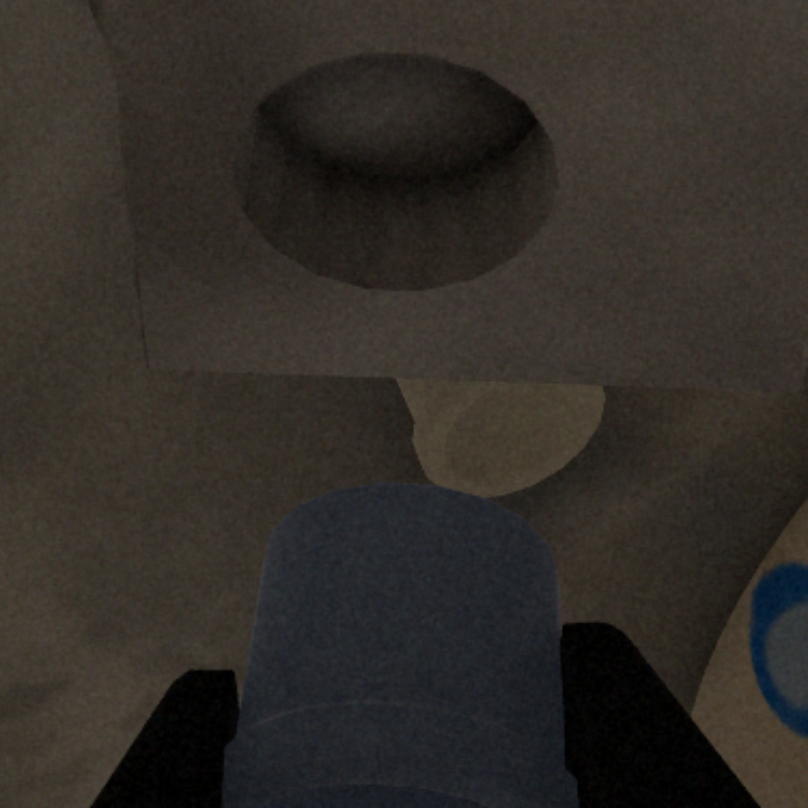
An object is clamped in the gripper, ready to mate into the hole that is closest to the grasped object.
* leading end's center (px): (411, 560)
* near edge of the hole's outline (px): (399, 51)
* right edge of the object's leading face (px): (559, 572)
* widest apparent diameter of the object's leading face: 292 px
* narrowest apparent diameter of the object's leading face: 156 px
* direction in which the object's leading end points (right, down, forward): [0.09, -0.68, 0.73]
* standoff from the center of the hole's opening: 21.9 mm
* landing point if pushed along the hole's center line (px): (420, 280)

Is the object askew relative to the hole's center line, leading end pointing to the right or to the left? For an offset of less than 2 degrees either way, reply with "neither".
neither

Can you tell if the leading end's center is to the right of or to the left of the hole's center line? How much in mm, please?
right, 2.0 mm

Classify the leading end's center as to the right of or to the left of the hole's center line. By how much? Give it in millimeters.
right, 2.0 mm

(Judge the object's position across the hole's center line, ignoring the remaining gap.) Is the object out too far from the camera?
Yes

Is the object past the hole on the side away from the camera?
Yes

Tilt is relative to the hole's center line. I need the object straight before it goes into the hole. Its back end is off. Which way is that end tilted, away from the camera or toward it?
Away from the camera.

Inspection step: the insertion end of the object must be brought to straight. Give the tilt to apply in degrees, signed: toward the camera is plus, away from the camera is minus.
-4.9°
